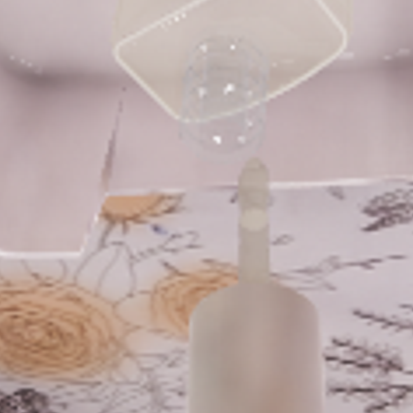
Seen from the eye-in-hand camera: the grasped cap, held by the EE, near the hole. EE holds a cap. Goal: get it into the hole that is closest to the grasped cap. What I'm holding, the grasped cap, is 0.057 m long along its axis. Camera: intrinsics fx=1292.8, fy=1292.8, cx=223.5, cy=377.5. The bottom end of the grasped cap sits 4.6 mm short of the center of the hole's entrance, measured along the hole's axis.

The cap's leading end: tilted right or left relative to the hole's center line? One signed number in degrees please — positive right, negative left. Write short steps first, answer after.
Leading end at (253, 163)
30 mm back along its center line: (255, 344)
If it were straight, that would be at (240, 354)
The difference has a component of 14.3 px right
At about 8.62 px/mm, that's 14.3 / 8.62 = 1.7 mm
Its back end leans asin(1.7 / 30) = 3° that way, so its leading end points left
Final answer: -3
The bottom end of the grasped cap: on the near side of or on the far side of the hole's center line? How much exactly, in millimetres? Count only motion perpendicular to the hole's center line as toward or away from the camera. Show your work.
Leading end at (253, 163), hole at (221, 137)
Gap along the axis ≈ 4.6 mm
Pushed straight in, it lands at (254, 137)
Its miss has a component of 2.9 px to the near side
Scale that way ≈ 5.35 px/mm
Offset = 2.9 / 5.35 = 0.5 mm
Final answer: 0.5 mm to the near side
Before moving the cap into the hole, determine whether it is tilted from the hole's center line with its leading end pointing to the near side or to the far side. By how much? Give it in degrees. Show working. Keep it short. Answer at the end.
If it were straight, the cap would be seen about 47° from end-on
It's seen about 44° from end-on
Its back end leans 47 - 44 = 3° to the near side, so its leading end points to the far side
Final answer: 3 degrees to the far side
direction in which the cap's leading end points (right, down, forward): [0.00, -0.80, 0.60]
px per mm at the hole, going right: 7.6
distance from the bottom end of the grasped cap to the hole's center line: 4.4 mm
